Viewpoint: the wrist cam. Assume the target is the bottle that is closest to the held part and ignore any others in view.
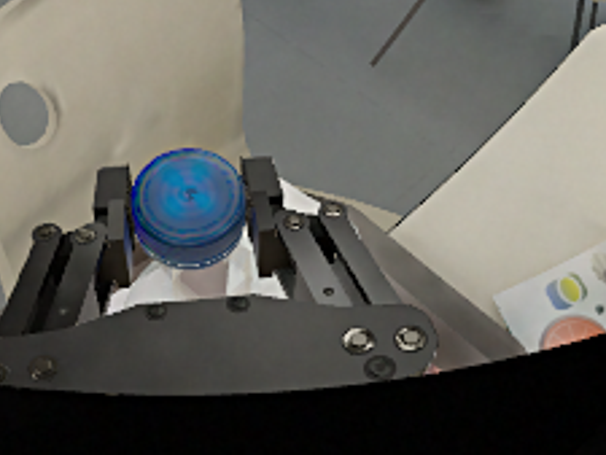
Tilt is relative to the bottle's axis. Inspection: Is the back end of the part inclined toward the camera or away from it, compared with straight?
The back end is inclined 7° toward the camera.
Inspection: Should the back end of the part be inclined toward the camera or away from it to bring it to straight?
The back end should be inclined 7° away from the camera.
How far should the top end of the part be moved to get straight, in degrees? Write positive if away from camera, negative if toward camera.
+7°
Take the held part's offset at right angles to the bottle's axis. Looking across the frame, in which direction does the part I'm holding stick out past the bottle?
To the left.
